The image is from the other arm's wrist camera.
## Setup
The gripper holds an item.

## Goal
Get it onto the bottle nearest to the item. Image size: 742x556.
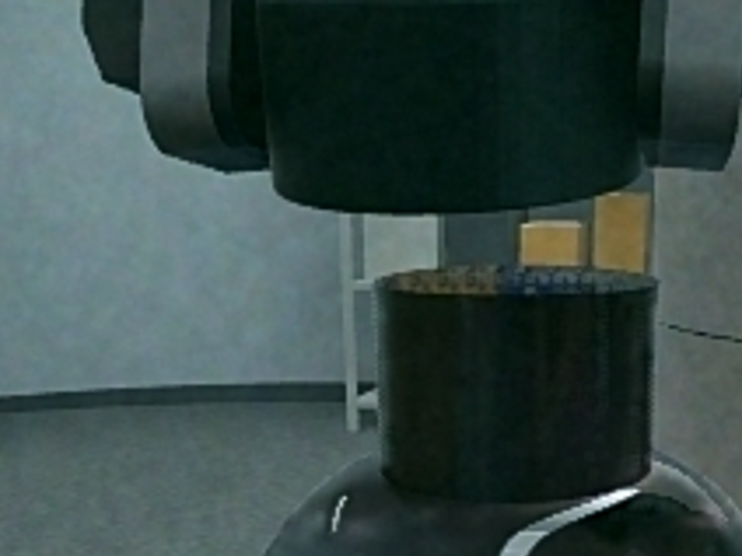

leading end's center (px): [458, 167]
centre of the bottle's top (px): [516, 276]
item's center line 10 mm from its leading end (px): [454, 43]
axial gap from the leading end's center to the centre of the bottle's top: 10 mm
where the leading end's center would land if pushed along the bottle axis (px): [458, 286]
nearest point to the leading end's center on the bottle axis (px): [517, 166]
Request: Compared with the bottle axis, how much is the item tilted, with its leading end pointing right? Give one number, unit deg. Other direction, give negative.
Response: 1
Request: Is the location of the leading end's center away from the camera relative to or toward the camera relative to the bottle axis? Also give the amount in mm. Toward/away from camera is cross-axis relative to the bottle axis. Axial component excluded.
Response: Can't tell exactly from this view: probably between 18 mm toward and 5 mm toward. I'd look again from closer, or from another side.
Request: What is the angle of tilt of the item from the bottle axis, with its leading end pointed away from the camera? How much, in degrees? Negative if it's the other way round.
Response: 14
